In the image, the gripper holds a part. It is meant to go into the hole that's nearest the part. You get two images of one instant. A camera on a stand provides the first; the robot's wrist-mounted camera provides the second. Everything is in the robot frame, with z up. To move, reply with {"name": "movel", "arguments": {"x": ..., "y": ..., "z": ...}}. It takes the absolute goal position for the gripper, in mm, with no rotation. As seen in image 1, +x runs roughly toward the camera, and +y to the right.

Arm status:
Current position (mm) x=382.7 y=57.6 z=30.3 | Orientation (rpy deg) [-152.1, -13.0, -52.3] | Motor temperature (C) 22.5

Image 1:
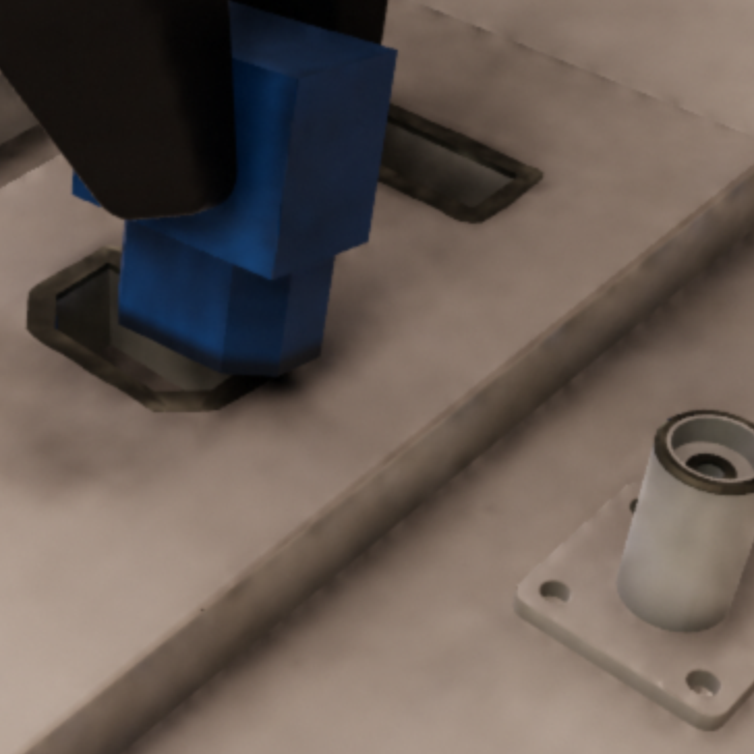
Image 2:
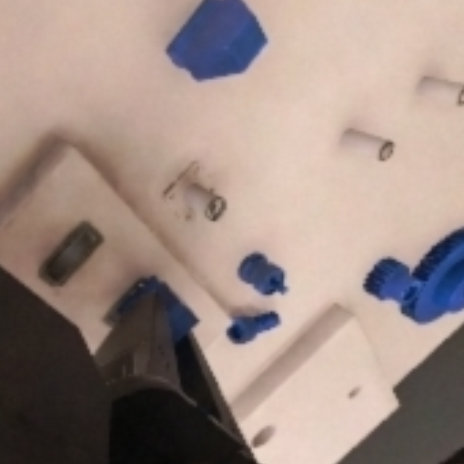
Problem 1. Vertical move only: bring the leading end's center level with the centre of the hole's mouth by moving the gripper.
{"name": "movel", "arguments": {"x": 382.7, "y": 57.6, "z": 28.0}}
